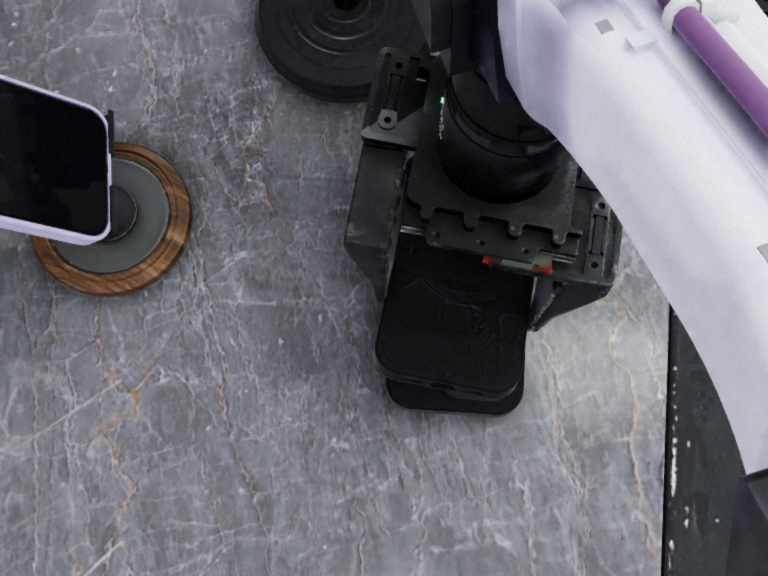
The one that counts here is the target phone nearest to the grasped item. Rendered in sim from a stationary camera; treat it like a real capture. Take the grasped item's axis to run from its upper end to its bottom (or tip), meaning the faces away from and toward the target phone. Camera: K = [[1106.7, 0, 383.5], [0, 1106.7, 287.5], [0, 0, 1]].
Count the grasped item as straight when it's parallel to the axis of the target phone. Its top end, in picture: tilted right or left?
right

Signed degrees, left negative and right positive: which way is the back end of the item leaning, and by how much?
+3.3°

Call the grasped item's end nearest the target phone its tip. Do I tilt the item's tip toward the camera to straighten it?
No.

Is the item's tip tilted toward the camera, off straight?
Yes.

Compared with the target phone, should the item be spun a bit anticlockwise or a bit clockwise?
anticlockwise

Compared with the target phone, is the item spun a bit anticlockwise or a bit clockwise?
clockwise

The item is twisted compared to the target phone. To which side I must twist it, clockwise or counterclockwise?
Counterclockwise
